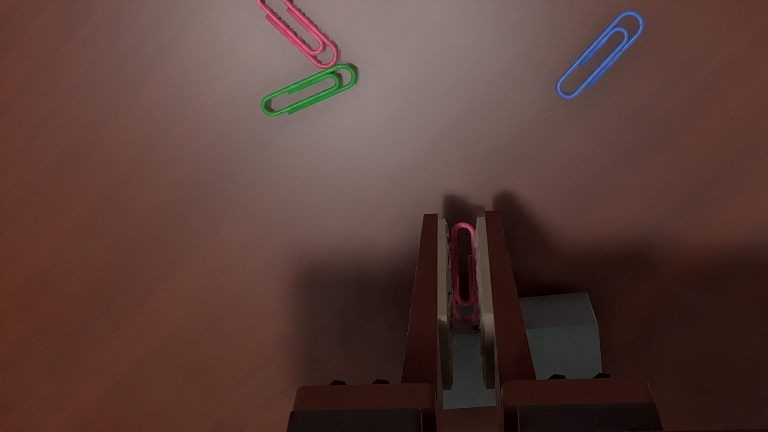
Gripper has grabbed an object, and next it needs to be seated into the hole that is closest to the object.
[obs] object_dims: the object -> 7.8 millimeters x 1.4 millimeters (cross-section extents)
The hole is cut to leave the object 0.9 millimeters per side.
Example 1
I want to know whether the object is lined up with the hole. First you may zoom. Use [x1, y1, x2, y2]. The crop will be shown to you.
[380, 200, 540, 360]
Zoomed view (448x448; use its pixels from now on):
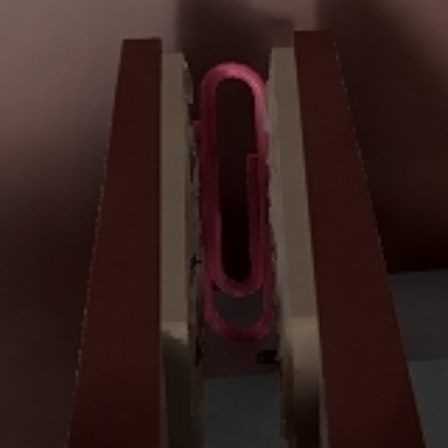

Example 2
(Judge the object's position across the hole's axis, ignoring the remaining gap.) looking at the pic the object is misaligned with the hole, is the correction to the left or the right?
to the right

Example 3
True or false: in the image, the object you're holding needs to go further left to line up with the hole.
False

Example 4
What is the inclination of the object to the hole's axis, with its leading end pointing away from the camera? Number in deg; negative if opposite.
2

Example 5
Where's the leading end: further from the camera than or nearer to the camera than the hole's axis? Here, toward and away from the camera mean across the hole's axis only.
further

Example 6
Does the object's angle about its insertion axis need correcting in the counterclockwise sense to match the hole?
Yes.

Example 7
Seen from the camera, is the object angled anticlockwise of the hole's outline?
No

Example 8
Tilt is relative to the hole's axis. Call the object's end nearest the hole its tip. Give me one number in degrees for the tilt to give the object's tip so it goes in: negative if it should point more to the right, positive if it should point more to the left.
-4°

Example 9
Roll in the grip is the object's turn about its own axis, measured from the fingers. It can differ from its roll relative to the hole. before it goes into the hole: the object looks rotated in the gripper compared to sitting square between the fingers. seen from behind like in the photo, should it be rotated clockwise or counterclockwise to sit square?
counterclockwise

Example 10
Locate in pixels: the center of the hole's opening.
x=309, y=353

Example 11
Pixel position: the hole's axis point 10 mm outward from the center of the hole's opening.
x=297, y=255

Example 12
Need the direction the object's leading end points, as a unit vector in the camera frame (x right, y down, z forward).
[0.07, 0.96, 0.29]

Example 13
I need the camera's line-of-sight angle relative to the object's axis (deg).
66

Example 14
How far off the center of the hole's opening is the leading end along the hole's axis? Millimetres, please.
1 mm

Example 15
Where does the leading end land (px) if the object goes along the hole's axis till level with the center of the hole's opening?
x=241, y=352
